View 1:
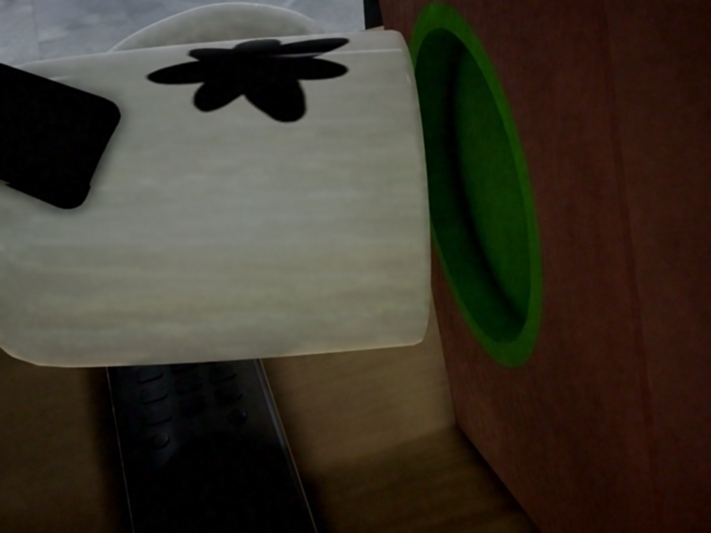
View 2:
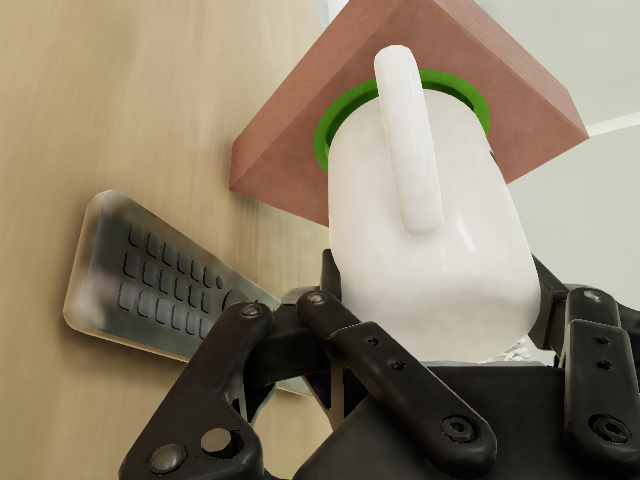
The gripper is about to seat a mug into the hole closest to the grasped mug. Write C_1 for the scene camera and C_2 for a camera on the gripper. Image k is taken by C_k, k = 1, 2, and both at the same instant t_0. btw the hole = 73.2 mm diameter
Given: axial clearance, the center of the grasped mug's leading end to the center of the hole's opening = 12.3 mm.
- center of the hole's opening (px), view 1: (464, 189)
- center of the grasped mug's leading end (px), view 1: (408, 189)
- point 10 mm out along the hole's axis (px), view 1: (422, 199)
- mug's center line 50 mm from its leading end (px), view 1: (189, 206)
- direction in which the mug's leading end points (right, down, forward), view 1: [1.00, -0.08, 0.04]
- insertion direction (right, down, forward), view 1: [0.96, -0.24, 0.14]
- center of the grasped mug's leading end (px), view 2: (404, 157)
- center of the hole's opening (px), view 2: (399, 142)
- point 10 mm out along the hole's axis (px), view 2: (402, 158)
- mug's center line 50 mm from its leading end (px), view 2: (420, 237)
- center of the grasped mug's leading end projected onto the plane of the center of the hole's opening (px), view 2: (401, 137)
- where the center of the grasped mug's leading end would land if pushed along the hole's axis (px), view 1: (459, 177)

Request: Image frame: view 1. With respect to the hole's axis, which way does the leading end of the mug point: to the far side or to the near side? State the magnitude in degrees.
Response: near side, 7°

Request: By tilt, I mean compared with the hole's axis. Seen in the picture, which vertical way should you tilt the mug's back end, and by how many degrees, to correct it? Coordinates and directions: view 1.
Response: Down, 9°

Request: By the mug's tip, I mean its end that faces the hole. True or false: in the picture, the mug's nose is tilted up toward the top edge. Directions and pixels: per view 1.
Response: False

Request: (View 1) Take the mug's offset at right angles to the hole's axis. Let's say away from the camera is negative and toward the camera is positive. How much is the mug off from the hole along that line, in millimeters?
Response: -1.4 mm

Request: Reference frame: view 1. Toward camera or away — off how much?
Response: 1.4 mm away from the camera.

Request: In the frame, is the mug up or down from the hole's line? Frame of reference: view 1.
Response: It's up from the line in the frame.

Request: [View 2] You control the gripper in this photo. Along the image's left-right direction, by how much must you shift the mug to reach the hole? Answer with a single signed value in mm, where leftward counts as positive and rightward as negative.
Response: +1.0 mm

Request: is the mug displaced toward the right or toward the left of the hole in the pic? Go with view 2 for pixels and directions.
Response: toward the right
